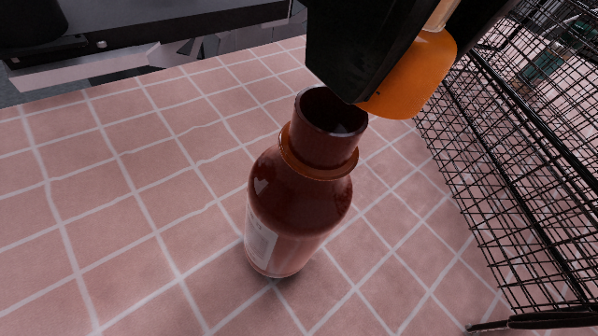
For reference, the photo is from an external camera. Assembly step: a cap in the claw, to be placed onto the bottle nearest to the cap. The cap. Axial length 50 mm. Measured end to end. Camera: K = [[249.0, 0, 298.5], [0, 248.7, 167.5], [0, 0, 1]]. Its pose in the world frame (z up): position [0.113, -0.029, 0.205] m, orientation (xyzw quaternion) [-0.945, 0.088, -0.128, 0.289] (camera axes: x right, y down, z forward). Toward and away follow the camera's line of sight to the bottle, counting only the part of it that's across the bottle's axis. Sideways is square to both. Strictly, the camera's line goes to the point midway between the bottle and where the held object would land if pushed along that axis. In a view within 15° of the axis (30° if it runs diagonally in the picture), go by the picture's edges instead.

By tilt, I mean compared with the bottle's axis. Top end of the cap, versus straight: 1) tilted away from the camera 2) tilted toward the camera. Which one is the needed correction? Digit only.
2
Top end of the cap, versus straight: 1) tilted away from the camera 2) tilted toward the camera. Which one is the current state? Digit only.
1
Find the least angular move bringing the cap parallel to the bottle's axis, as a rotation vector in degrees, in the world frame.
[1, -5, 0]
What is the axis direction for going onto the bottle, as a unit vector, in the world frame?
[0.00, 0.00, -1.00]
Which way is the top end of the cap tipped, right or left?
It's tipped right.
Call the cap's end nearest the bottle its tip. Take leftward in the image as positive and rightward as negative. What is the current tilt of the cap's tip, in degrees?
3°
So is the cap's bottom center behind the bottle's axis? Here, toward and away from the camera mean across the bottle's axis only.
Yes
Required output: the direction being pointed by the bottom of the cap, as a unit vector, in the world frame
[-0.09, -0.03, -1.00]
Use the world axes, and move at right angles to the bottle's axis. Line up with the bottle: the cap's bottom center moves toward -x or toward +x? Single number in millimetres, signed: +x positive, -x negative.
-14.8
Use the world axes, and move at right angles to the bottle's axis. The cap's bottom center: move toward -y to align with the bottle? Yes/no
Yes
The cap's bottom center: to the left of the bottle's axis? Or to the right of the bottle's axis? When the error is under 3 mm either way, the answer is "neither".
Right
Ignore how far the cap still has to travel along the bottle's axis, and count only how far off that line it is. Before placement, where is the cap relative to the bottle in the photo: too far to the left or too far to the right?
It's too far to the right.
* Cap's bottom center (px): (375, 87)
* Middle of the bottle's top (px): (332, 108)
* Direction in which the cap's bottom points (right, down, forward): [-0.27, 0.59, 0.76]
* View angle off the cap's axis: 64°
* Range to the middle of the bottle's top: 8.3 cm
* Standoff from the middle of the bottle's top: 5.4 mm
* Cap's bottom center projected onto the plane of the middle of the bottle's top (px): (368, 99)
